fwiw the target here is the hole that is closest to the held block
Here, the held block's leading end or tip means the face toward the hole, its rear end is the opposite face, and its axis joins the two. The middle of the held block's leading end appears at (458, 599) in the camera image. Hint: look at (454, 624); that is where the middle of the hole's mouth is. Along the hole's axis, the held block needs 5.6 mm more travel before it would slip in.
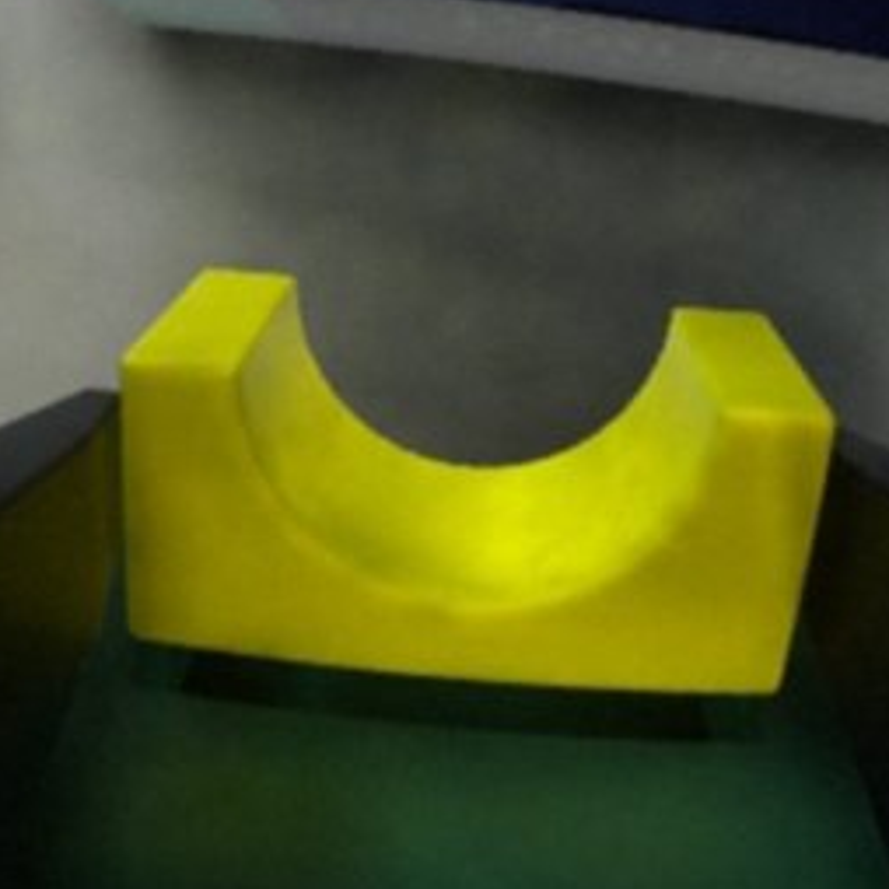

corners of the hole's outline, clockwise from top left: (201, 511), (723, 557), (766, 743), (123, 685)
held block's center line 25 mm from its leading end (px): (479, 369)
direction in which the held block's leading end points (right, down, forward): [-0.06, 0.98, 0.19]
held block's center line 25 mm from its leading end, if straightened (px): (480, 381)
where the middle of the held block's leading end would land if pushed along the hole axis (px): (454, 641)
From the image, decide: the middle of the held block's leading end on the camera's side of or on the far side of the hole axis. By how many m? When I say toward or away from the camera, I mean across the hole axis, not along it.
camera's side, 0.003 m
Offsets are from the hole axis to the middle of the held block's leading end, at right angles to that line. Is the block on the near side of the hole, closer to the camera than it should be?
Yes
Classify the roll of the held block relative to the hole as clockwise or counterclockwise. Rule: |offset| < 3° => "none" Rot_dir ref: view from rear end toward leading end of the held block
none
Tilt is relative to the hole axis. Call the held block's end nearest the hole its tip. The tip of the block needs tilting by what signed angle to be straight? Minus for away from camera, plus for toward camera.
-7°
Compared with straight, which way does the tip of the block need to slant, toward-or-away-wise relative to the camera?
Away from the camera
